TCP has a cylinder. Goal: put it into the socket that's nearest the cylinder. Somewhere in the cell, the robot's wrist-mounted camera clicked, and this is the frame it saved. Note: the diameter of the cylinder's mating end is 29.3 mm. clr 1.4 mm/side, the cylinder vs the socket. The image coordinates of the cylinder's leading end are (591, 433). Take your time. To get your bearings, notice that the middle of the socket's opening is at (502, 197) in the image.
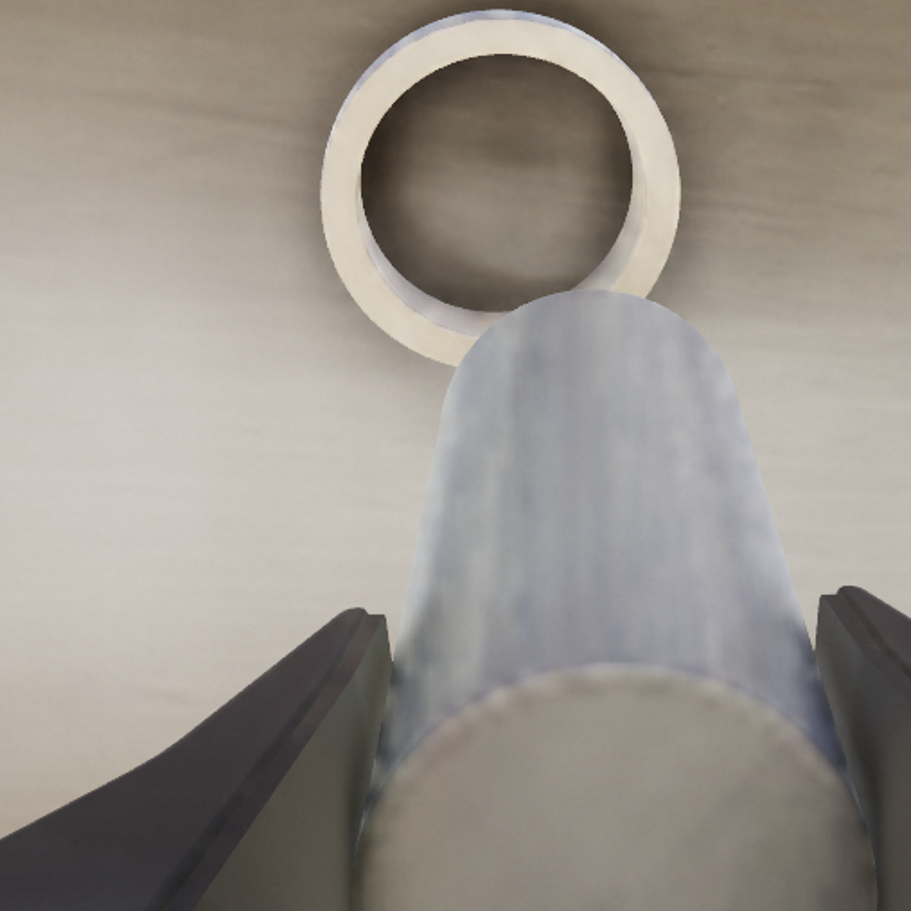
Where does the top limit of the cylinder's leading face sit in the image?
(590, 286)
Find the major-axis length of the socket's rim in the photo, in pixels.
290
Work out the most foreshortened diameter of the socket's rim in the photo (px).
280
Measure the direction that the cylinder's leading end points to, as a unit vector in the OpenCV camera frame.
[-0.05, -0.19, 0.98]
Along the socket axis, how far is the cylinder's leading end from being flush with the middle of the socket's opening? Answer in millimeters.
Unclear from nearly end-on: probably 25 to 49 mm. A side view would settle it.
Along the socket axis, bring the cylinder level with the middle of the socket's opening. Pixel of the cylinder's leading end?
(563, 349)
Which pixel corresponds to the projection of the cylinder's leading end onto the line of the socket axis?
(519, 256)
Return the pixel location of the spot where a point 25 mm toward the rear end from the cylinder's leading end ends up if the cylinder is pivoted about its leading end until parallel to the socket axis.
(617, 511)
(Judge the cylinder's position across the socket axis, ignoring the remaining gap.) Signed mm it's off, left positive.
-7 mm
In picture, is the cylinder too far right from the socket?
Yes
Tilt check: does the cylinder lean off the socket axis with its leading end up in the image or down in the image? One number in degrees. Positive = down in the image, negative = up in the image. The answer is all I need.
-2
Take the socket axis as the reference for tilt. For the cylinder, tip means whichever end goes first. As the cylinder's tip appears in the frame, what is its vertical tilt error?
Tip tilted up
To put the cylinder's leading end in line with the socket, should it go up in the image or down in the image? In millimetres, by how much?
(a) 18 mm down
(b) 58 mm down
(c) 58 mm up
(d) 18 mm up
d
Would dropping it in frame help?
No
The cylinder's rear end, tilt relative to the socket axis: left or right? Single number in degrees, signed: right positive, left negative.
-4
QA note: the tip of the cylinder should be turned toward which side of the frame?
Left
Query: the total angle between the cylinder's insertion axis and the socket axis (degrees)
4
